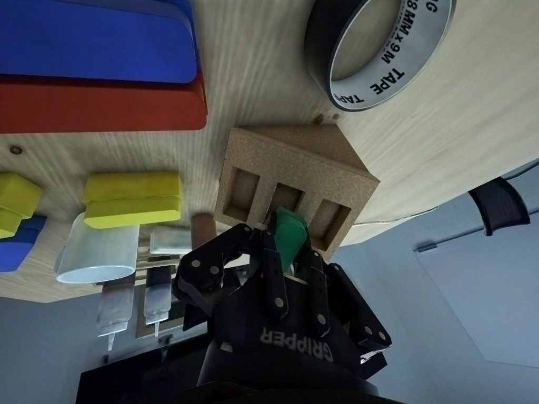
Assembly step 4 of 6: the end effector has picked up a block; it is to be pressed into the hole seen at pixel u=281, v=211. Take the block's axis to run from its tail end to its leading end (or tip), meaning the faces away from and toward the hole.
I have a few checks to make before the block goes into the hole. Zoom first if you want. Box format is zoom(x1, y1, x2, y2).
zoom(230, 140, 390, 300)
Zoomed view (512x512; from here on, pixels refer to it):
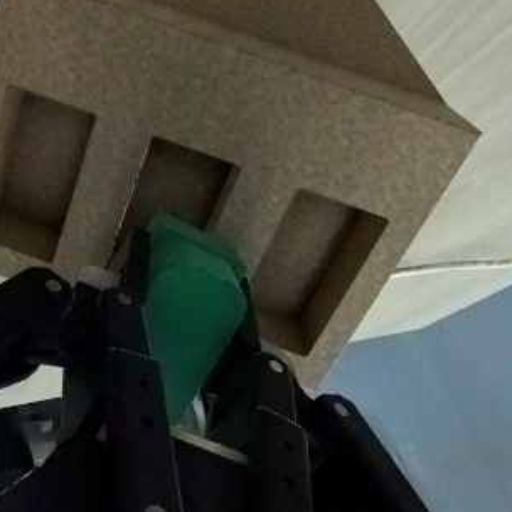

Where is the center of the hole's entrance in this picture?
(165, 228)

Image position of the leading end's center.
(154, 304)

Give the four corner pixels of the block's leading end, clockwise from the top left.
(157, 208), (237, 248), (152, 392), (75, 357)

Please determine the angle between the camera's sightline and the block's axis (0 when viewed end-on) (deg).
25 degrees

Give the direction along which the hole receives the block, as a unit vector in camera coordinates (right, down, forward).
[0.17, -0.41, 0.89]

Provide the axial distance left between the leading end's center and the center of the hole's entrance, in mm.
14.2 mm

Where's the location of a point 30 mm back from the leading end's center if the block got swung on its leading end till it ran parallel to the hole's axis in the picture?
(141, 361)

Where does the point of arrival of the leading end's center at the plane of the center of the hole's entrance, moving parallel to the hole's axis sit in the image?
(159, 282)

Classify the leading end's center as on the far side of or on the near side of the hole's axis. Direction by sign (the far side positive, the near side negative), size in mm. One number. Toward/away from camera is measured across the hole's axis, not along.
+23.1

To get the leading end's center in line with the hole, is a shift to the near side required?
Yes

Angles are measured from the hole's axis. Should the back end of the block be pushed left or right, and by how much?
Left, 9°

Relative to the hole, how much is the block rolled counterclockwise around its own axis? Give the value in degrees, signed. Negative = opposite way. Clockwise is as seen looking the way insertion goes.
-9

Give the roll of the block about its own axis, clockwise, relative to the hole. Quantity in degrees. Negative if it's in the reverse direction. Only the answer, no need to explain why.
+9

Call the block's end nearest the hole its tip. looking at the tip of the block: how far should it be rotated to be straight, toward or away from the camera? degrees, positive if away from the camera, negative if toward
-13°

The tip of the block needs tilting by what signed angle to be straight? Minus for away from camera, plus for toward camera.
+13°

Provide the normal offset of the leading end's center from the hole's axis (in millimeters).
23.2 mm
